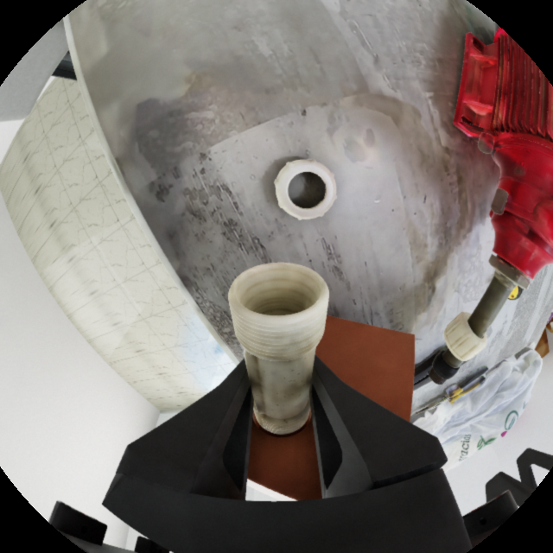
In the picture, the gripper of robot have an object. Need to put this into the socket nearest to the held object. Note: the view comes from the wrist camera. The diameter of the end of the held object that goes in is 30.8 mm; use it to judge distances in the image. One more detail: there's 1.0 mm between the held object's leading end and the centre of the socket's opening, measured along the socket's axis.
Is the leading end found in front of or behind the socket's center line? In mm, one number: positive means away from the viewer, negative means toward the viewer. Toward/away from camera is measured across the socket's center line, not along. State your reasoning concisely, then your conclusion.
Leading end at (282, 410), socket at (281, 411)
Gap along the axis ≈ 1.0 mm
Pushed straight in, it lands at (282, 411)
Its miss has a component of 0.2 px toward the viewer
Scale that way ≈ 1.47 px/mm
Offset = 0.2 / 1.47 = 0.1 mm
Final answer: -0.1
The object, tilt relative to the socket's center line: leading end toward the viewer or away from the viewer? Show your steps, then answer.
Leading end at (282, 410)
50 mm back along its center line: (280, 360)
If it were straight, that would be at (278, 354)
The difference has a component of 5.7 px toward the viewer
At about 1.81 px/mm, that's 5.7 / 1.81 = 3.1 mm
Its tail end leans asin(3.1 / 50) = 4° that way, so its leading end points away from the viewer
Final answer: away
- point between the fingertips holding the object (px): (280, 364)
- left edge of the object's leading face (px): (255, 411)
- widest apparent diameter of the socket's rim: 59 px
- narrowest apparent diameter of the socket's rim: 49 px
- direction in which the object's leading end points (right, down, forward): [0.03, 0.84, 0.54]
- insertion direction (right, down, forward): [0.04, 0.87, 0.48]
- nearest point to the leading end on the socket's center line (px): (281, 410)
